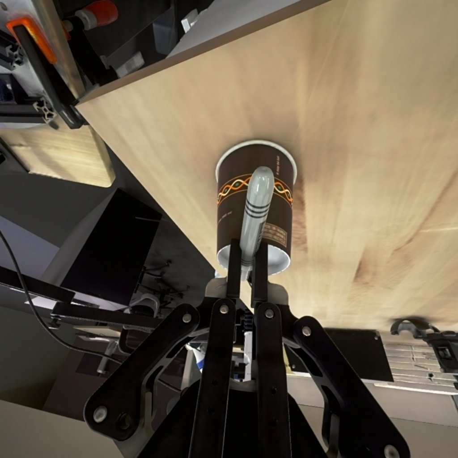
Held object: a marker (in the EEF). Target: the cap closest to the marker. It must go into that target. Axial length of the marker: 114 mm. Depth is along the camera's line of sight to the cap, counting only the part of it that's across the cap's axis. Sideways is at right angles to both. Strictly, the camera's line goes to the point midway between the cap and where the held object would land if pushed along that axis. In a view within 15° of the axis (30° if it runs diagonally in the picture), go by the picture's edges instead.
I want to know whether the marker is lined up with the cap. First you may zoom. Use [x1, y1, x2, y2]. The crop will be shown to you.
[200, 210, 300, 310]
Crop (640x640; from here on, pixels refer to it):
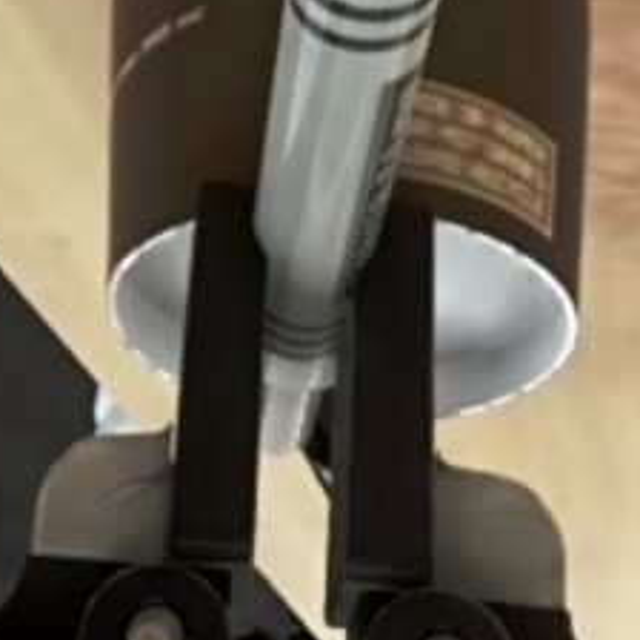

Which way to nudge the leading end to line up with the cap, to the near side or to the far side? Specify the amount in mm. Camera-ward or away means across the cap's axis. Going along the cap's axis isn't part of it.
Far side, 0.3 mm

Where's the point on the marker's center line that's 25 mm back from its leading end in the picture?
[292, 345]

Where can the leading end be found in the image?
[277, 423]

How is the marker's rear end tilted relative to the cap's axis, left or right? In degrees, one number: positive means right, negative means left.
+14.4

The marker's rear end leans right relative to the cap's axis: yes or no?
Yes

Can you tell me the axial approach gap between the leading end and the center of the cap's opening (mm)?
9.7 mm

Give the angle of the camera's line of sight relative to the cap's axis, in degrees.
26.6°

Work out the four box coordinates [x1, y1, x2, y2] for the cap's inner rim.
[304, 390, 377, 460]

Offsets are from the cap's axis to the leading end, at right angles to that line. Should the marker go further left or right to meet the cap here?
right

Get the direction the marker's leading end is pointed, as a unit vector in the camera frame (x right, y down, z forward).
[-0.01, 0.55, 0.84]

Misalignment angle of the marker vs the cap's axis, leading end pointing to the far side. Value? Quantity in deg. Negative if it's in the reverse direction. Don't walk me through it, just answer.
+11.4

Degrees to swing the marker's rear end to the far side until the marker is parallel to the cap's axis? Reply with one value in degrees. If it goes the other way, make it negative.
+11.4

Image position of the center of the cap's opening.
[340, 425]

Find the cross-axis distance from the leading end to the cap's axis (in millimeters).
7.4 mm
